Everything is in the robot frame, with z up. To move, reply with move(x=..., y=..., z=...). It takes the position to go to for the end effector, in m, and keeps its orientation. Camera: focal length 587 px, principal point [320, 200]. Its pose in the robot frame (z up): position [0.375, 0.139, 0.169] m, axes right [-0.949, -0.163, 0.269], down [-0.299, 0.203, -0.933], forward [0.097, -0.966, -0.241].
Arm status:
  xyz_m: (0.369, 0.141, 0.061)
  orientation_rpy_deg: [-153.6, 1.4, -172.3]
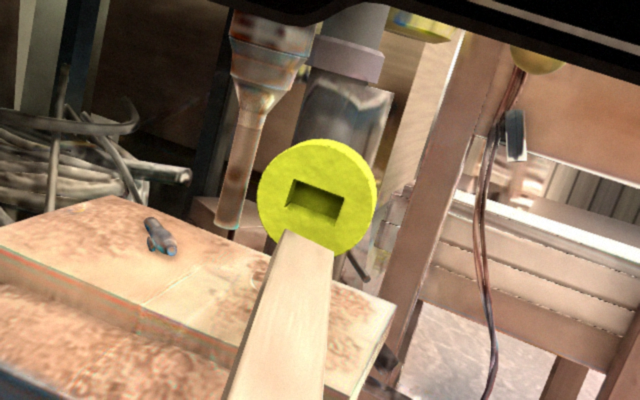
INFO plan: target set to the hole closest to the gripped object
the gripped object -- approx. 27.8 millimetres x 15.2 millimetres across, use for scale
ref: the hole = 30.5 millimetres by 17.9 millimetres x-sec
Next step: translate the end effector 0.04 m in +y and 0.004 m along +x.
move(x=0.373, y=0.181, z=0.061)

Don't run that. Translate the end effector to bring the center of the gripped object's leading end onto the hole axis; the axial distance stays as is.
move(x=0.375, y=0.141, z=0.079)
